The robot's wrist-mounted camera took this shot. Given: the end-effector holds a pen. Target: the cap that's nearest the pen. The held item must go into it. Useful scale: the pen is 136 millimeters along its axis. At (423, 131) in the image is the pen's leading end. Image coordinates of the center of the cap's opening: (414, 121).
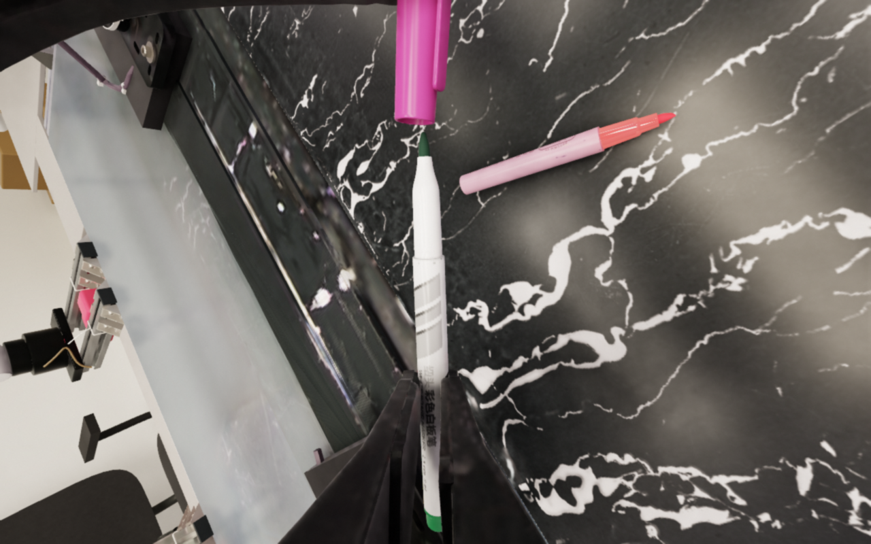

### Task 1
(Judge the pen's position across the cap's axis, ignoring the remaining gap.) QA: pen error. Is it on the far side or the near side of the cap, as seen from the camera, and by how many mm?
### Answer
Far side, 5.7 mm
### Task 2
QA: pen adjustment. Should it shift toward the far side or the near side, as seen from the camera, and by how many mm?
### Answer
Near side, 5.7 mm
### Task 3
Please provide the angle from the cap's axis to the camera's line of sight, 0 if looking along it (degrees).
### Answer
81 deg
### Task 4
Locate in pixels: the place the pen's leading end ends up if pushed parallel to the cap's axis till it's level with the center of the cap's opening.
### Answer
(423, 125)
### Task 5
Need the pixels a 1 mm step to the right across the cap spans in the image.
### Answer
3.7
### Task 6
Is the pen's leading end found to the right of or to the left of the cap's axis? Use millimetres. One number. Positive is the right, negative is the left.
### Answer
2.6
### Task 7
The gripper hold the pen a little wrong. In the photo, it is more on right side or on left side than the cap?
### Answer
Right side
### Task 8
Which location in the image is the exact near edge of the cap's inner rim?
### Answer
(414, 118)
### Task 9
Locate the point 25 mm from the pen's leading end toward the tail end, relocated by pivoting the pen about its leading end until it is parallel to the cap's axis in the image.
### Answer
(418, 219)
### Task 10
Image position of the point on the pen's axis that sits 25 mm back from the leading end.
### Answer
(427, 220)
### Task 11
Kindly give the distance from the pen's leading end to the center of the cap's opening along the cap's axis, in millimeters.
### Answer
1.7 mm
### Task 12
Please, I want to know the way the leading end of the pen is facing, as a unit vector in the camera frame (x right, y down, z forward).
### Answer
[-0.03, -0.97, -0.22]
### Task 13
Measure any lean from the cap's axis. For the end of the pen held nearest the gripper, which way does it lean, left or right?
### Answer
right
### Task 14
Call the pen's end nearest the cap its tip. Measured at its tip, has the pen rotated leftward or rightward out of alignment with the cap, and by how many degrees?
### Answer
Leftward, 6°
